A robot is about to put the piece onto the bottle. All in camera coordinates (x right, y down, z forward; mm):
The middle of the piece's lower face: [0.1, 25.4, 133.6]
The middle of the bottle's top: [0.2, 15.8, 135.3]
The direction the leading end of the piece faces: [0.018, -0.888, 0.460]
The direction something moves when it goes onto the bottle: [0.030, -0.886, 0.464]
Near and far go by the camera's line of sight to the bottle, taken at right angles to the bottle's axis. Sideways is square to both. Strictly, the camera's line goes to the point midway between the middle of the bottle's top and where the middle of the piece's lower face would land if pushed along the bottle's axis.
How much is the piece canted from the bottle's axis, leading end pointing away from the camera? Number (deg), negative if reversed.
0
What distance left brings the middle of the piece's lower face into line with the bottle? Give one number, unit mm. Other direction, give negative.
+0.2
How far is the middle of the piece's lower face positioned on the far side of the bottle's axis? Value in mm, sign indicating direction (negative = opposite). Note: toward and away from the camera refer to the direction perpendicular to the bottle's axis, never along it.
+2.9
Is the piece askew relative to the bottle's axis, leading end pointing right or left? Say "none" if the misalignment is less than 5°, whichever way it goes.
none
